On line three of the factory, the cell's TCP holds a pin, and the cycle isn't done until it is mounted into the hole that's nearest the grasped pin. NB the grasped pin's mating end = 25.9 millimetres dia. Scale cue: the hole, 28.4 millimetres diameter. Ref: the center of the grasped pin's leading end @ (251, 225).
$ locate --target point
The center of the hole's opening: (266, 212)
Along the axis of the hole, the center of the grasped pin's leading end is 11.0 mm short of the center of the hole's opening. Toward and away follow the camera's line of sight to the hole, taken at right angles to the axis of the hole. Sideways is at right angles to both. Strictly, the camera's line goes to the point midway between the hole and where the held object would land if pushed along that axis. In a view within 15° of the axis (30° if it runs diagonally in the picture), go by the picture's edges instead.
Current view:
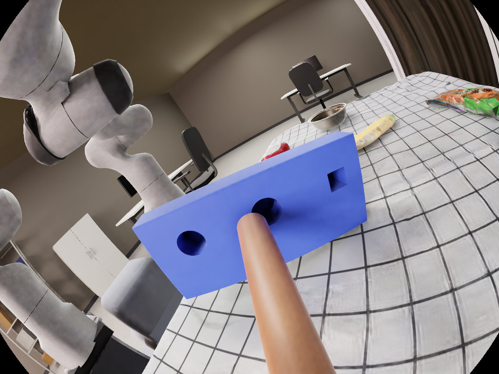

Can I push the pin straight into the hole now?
No. Swing the pin's rear end 3° closer to the camera, pivoting on its leading end. Move the pin 16.7 mm right. Then push it straight in.

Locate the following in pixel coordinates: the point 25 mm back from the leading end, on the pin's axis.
(257, 242)

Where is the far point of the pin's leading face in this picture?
(257, 236)

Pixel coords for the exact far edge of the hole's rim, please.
(272, 224)

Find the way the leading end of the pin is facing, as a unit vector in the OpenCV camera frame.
[-0.16, -0.35, 0.92]

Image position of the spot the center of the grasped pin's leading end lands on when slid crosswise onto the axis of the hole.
(269, 217)

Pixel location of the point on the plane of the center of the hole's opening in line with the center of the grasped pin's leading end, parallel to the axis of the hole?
(249, 219)
